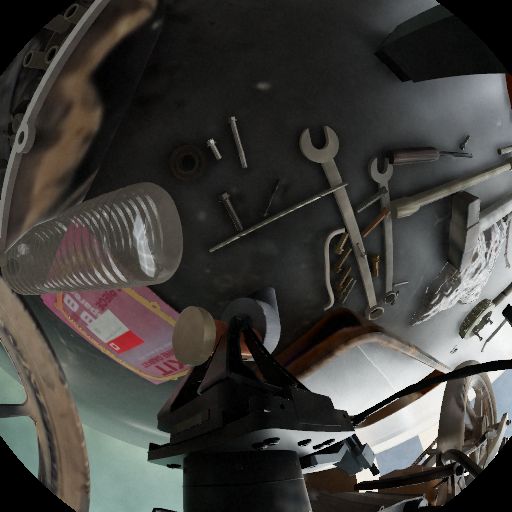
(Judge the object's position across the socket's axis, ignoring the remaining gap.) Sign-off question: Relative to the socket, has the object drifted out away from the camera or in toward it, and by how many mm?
In toward the camera, 18 mm
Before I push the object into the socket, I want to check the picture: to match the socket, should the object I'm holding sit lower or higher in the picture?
higher
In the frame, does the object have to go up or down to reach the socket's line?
It has to go up in the frame.
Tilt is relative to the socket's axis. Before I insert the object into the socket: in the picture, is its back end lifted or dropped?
Lifted
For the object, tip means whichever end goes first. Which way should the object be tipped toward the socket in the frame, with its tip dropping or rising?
rising
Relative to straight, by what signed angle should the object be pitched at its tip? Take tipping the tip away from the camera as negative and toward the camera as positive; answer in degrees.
-2.1°
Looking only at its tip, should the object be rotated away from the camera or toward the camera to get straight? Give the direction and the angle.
Away from the camera, 2.1°
